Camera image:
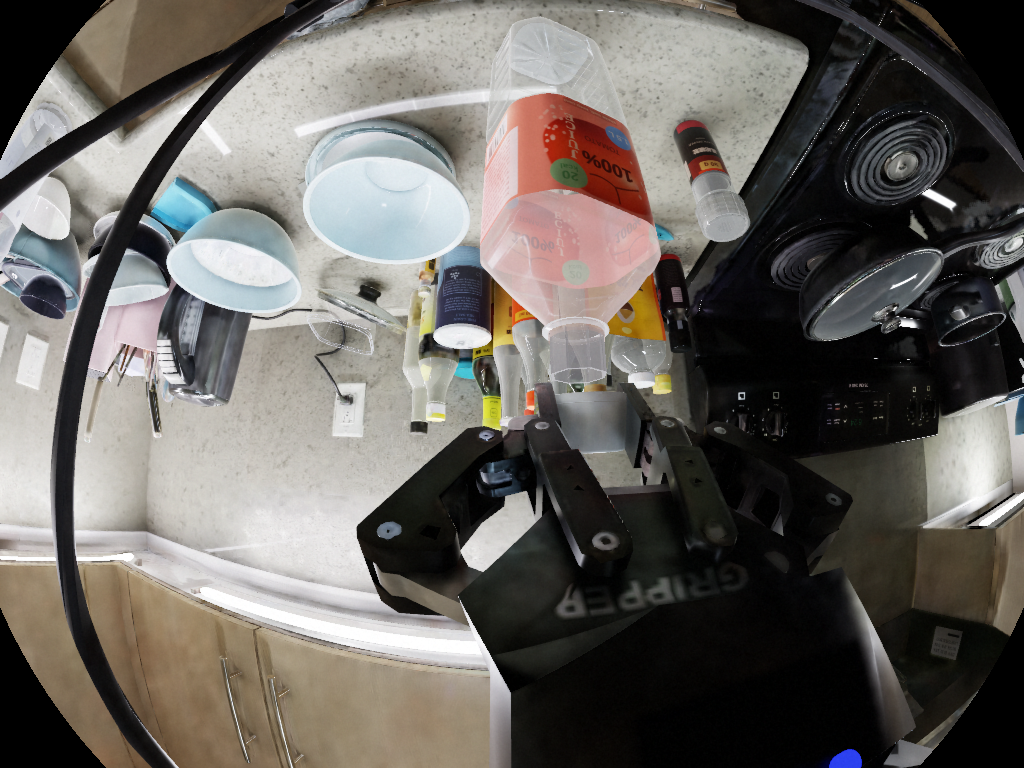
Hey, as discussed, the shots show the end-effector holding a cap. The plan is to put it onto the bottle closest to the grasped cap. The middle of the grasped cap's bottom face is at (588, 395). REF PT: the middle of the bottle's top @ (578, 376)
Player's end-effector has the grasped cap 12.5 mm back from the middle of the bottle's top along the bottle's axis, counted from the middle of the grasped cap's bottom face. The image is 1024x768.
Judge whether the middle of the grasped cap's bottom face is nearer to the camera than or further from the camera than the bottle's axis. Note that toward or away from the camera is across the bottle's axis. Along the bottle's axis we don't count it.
Nearer

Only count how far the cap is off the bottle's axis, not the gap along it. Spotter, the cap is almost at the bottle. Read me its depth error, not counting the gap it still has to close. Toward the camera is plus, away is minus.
+13.2 mm

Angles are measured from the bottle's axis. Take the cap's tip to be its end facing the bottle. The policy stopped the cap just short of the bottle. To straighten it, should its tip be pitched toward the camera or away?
Its tip should be pitched away from the camera.

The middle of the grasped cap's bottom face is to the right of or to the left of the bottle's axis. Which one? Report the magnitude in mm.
Right, 3.8 mm

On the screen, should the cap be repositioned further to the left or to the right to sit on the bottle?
It should be repositioned further to the left.
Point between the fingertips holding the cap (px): (583, 402)
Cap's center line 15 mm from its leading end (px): (589, 431)
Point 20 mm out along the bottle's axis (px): (580, 418)
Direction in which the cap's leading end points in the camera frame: [-0.02, -0.99, 0.13]
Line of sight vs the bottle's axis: 74°
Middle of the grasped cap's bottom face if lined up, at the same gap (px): (579, 402)
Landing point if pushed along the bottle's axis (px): (586, 367)
